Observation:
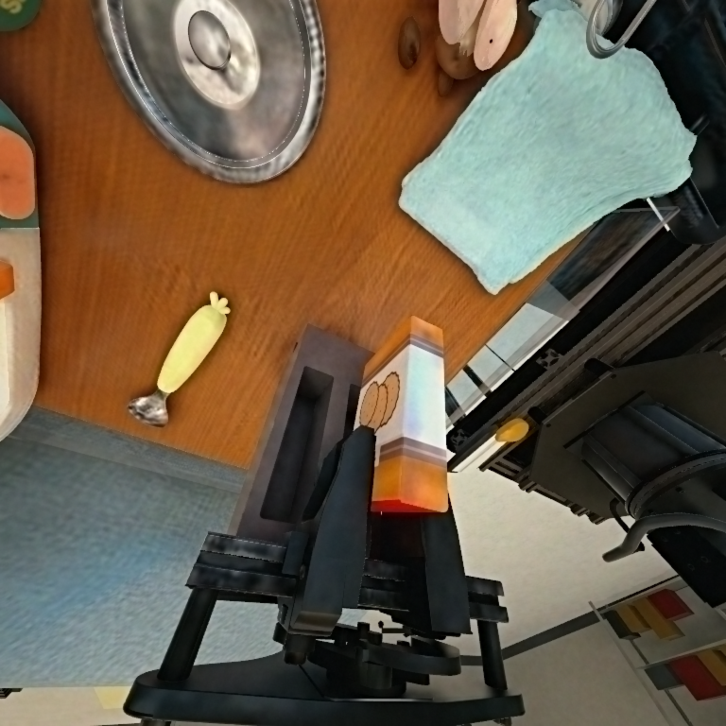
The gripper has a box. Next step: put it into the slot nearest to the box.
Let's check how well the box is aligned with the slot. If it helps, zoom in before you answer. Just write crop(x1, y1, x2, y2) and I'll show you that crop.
crop(240, 310, 580, 650)
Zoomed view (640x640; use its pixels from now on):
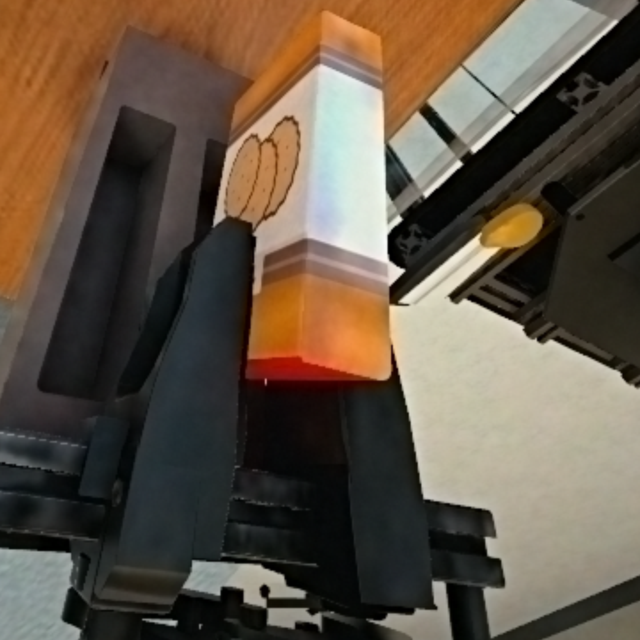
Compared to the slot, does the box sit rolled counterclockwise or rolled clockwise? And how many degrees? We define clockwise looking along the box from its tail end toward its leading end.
clockwise, 1 degree
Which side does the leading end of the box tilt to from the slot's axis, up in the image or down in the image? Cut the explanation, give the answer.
up
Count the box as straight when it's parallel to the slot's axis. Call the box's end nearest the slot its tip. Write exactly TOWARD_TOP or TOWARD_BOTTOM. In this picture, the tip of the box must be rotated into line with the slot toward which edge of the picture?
TOWARD_BOTTOM
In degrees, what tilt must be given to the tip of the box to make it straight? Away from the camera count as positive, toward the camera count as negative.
-9°
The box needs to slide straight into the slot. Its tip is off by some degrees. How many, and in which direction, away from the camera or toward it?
9 degrees, away from the camera.
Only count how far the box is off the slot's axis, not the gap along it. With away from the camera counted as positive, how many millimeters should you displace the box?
-7.1 mm
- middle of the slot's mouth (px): (222, 256)
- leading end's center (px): (242, 221)
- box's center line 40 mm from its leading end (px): (327, 169)
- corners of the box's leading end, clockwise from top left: (234, 101), (282, 120), (253, 380), (185, 365)
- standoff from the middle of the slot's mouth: 0.0066 m
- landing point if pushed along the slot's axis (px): (230, 230)
